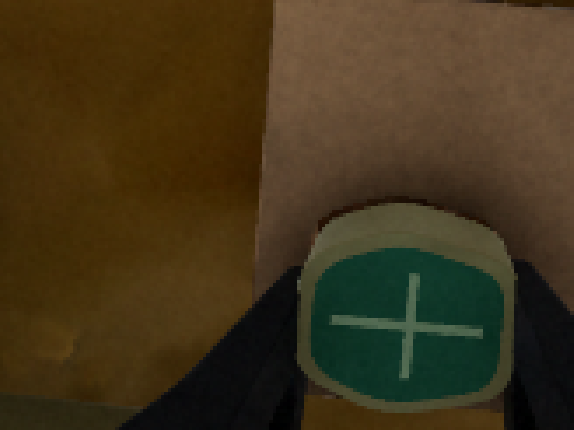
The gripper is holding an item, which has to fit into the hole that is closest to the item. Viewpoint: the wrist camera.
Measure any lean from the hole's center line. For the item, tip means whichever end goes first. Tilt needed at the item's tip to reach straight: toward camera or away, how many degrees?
Toward, 3°
